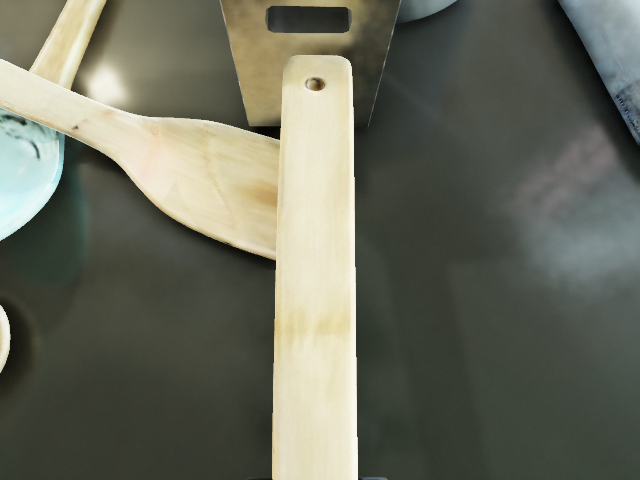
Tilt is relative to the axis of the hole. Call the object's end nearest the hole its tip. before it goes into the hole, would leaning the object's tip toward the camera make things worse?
no

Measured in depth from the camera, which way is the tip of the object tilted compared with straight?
Away from the camera

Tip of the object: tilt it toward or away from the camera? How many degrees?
Toward, 11°

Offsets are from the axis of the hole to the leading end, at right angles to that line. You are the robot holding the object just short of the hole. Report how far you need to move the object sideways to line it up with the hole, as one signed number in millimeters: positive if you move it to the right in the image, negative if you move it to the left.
-3 mm

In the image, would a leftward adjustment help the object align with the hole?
Yes

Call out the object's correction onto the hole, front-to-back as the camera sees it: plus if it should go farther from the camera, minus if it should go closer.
-15 mm

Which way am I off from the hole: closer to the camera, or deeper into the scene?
Deeper into the scene.

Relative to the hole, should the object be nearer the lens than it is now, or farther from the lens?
Nearer
